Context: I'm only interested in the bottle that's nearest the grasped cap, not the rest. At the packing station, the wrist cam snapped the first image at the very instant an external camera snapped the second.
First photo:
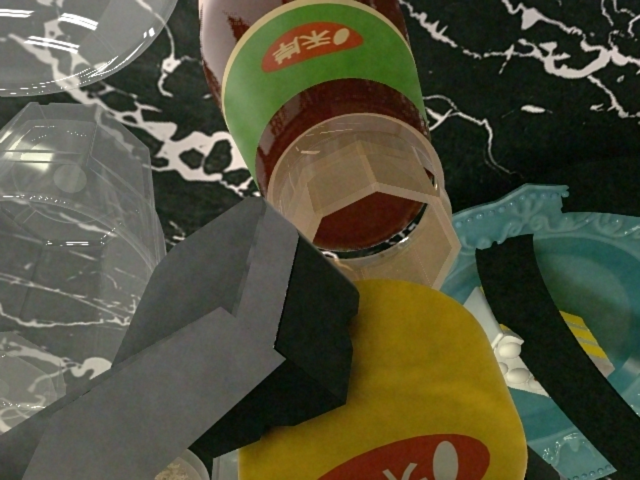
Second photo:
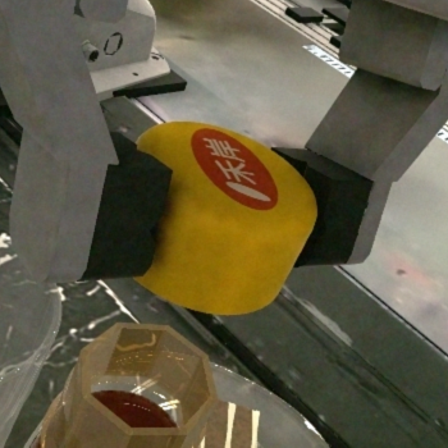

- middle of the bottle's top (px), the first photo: [377, 257]
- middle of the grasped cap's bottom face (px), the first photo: [367, 380]
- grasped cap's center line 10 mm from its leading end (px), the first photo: [378, 441]
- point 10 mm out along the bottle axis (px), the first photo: [392, 297]
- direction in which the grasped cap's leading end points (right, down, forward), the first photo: [-0.06, -0.53, 0.85]
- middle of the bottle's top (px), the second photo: [150, 374]
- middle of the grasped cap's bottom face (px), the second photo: [196, 249]
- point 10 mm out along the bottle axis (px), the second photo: [166, 336]
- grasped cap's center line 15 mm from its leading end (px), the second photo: [228, 176]
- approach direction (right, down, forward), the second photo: [-0.37, 0.80, 0.48]
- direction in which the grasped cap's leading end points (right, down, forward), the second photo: [-0.39, 0.82, 0.41]
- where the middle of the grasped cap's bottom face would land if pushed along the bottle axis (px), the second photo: [155, 348]
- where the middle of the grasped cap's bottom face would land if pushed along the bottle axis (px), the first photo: [336, 266]
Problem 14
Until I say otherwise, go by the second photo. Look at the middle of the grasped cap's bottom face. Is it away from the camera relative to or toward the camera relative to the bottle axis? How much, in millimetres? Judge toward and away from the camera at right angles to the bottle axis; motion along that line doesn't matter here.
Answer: away, 6 mm
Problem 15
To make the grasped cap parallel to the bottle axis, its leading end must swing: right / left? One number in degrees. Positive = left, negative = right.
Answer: -1.3
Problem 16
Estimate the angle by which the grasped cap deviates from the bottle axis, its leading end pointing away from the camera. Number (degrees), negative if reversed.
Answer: -4.1
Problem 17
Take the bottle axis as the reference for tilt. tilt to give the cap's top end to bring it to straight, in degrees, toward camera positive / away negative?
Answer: +4.1°
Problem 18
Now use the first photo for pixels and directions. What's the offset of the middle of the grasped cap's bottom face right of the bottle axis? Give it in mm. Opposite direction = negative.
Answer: -6
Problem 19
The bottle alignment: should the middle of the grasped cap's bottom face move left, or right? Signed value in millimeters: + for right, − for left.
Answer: 6
